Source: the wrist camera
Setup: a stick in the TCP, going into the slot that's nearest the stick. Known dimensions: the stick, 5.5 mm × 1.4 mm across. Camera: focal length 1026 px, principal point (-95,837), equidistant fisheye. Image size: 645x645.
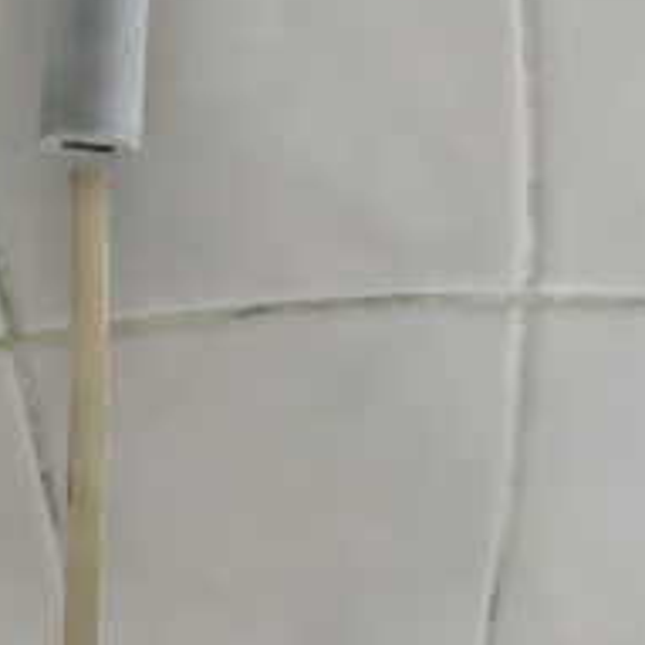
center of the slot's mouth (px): (88,146)
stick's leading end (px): (87,171)
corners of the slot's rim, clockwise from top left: (62,140), (116,147), (113,153), (60,147)
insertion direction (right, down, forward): [0.07, -0.92, -0.40]
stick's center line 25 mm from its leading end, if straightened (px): (75,326)
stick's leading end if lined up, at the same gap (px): (86,165)
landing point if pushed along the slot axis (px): (88,153)
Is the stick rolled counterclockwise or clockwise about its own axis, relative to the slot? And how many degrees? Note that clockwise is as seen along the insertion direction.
Unclear from this view: probably between 31° clockwise and 12° counterclockwise. I'd look again from closer, or from another side.
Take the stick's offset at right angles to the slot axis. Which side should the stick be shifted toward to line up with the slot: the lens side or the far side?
the lens side
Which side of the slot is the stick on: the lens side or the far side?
the far side
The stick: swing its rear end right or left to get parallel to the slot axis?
left
